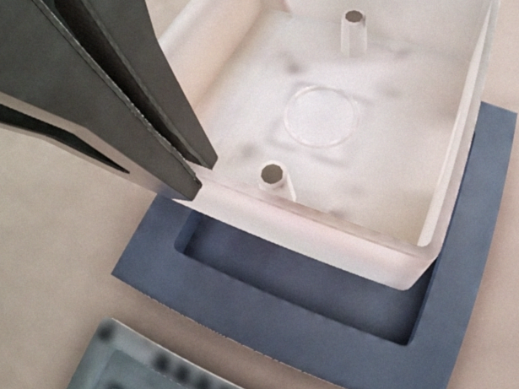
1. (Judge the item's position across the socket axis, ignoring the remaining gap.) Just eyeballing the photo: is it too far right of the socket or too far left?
It's too far left.
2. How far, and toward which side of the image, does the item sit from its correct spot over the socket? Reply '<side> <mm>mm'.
left 3mm
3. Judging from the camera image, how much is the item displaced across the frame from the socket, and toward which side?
3 mm toward the left
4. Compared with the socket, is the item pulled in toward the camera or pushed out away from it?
Pushed out
